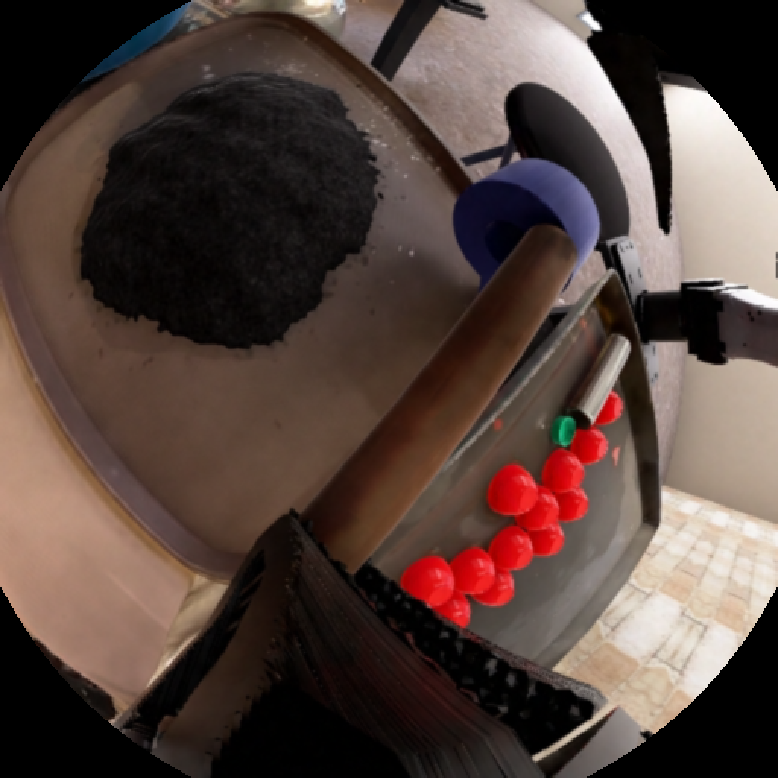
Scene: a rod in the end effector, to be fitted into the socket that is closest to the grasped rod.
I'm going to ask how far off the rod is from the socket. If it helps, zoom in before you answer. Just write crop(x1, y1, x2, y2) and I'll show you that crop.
crop(360, 90, 700, 430)
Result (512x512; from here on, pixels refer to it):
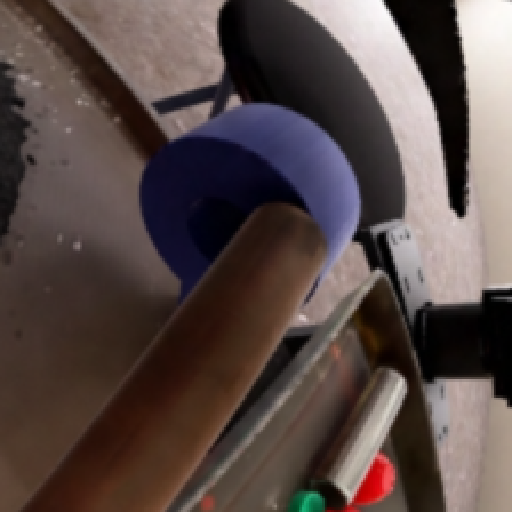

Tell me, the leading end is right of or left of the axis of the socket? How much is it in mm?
Right, 14.0 mm

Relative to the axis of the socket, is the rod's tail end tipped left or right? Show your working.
Leading end at (288, 238)
50 mm back along its center line: (207, 357)
If it were straight, that would be at (191, 345)
The difference has a component of 19.7 px right
At about 4.73 px/mm, that's 19.7 / 4.73 = 4.2 mm
Its tail end leans asin(4.2 / 50) = 5° that way, so its leading end points left
Answer: Right

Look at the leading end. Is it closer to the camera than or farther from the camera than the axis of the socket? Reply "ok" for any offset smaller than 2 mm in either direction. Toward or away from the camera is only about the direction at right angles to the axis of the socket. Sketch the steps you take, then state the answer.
Leading end at (288, 238), socket at (222, 235)
Gap along the axis ≈ 3.2 mm
Pushed straight in, it lands at (293, 233)
Its miss has a component of 51.3 px closer to the camera
Scale that way ≈ 2.44 px/mm
Offset = 51.3 / 2.44 = 21.0 mm
Answer: Closer

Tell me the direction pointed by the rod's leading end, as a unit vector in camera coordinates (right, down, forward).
[0.63, -0.75, 0.21]

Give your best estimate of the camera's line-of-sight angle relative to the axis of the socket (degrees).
44 degrees
